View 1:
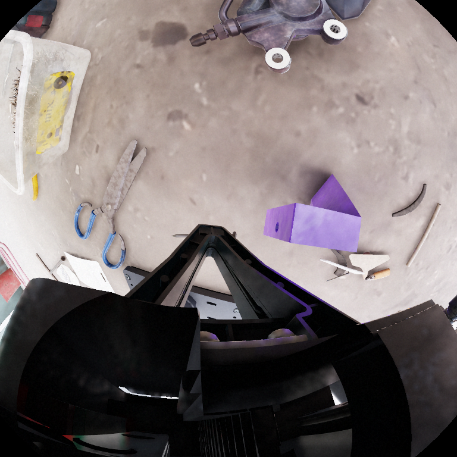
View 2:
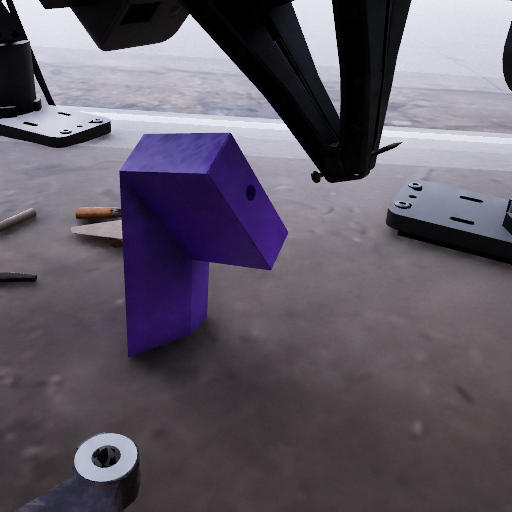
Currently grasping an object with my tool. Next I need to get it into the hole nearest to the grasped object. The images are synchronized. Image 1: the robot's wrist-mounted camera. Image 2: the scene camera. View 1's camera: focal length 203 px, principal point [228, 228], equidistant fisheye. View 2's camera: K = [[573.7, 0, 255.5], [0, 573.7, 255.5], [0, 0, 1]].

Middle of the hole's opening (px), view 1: [277, 227]
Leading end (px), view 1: [235, 235]
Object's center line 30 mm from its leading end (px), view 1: [178, 235]
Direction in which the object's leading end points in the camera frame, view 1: [0.92, 0.00, 0.39]
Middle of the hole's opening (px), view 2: [251, 192]
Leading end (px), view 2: [315, 177]
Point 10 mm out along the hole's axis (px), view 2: [275, 193]
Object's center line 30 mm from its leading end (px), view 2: [391, 146]
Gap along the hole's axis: 22 mm
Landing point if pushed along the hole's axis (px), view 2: [259, 175]
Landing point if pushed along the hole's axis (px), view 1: [274, 241]
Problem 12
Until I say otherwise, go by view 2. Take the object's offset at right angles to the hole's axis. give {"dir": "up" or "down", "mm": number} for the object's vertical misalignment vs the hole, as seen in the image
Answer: {"dir": "up", "mm": 6}
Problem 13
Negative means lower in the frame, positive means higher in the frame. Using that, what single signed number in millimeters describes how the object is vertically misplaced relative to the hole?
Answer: +6 mm
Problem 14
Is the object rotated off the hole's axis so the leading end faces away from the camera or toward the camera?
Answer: Away
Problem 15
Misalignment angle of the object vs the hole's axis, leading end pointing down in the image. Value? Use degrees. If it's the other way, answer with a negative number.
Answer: 19
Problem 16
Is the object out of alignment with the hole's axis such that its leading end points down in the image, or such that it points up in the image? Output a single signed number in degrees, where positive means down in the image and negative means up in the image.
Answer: 19
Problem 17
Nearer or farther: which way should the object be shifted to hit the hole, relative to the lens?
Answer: Nearer
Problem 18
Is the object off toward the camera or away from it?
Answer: away
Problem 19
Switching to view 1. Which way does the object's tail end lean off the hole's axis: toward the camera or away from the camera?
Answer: Toward
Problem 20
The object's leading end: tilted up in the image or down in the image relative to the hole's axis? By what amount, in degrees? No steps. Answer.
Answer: Up, 8 degrees
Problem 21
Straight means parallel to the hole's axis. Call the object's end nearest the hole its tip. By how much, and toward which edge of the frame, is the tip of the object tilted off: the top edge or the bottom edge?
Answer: 8° toward the top edge
